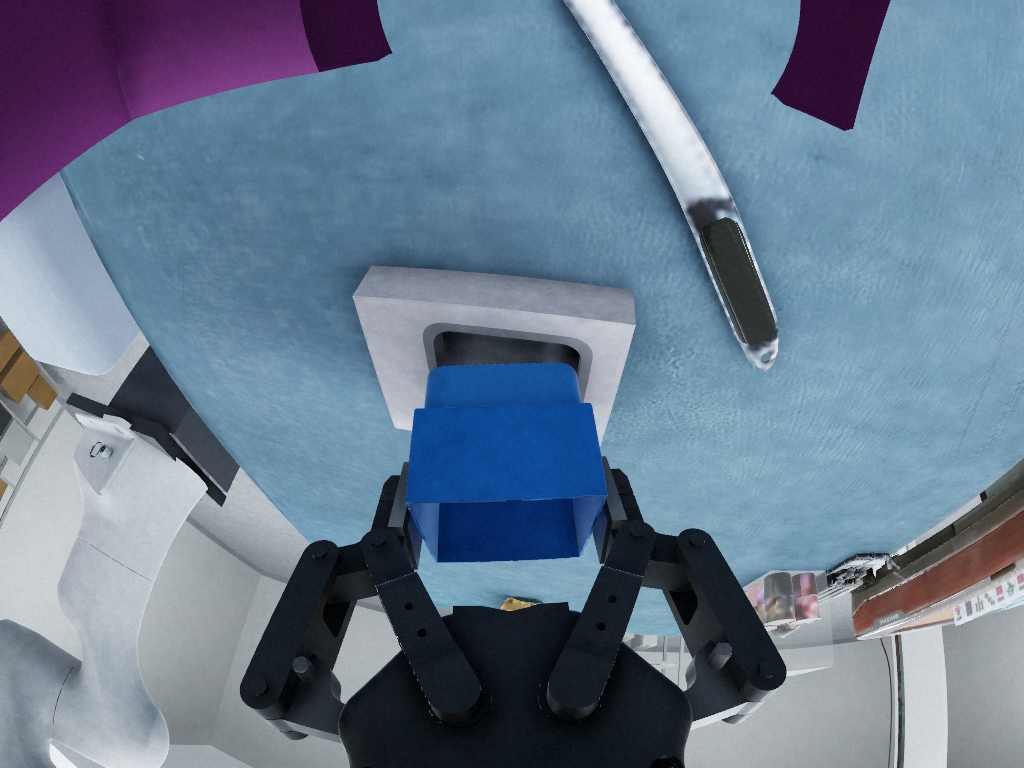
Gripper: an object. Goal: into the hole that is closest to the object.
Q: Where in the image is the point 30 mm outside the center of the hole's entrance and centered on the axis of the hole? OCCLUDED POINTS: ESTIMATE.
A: (493,444)
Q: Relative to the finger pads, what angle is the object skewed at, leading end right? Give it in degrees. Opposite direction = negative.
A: 0
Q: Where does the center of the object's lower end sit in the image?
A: (502,409)
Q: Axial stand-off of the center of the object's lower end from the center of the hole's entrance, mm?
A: 10 mm
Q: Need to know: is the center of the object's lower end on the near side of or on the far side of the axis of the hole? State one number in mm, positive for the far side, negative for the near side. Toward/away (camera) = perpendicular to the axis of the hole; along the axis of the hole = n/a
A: 3
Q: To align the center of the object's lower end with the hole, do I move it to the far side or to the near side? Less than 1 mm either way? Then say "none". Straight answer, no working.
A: near side
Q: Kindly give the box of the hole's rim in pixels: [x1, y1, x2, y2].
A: [430, 329, 583, 434]
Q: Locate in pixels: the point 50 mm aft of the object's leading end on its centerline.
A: (506,518)
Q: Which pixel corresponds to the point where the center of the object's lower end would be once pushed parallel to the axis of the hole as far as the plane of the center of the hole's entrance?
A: (506,391)
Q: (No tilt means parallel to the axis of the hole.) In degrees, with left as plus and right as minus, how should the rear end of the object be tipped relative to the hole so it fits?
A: +11°
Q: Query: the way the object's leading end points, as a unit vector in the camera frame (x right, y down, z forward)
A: [-0.04, -0.76, 0.64]
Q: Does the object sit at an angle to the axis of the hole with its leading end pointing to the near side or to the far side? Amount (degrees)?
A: far side, 2°
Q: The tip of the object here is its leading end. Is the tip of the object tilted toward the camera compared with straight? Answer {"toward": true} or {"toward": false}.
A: {"toward": false}
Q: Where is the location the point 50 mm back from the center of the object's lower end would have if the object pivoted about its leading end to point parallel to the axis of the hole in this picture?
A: (479,516)
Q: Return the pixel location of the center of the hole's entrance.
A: (506,387)
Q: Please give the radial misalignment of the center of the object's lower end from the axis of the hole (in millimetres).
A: 3 mm
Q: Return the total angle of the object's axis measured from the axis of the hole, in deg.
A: 11°
